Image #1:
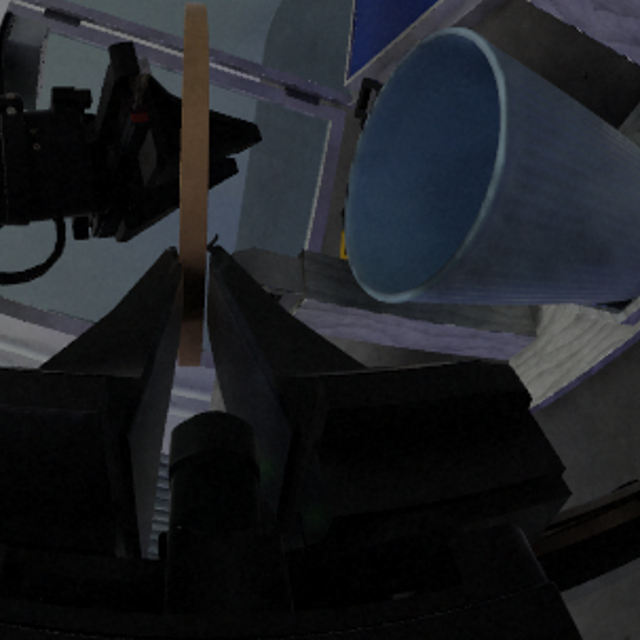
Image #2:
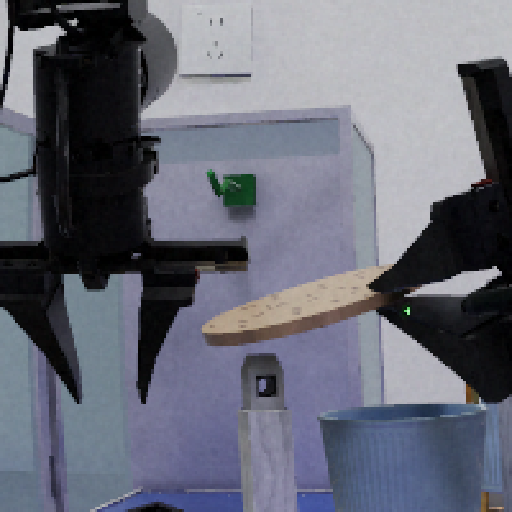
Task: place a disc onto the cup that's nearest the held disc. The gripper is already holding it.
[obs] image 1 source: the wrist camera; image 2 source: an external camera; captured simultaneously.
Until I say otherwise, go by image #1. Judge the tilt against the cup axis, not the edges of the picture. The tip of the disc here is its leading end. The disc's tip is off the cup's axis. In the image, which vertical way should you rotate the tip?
Down
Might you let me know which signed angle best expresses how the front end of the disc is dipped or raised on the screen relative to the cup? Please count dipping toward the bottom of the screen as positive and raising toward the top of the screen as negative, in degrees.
-16°
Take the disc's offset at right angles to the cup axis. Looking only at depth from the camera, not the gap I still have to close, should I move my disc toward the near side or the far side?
Toward the near side.
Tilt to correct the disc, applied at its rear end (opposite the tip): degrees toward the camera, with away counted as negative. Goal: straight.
7°
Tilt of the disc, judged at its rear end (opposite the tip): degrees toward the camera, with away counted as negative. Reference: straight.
-7°
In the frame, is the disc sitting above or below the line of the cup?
Below
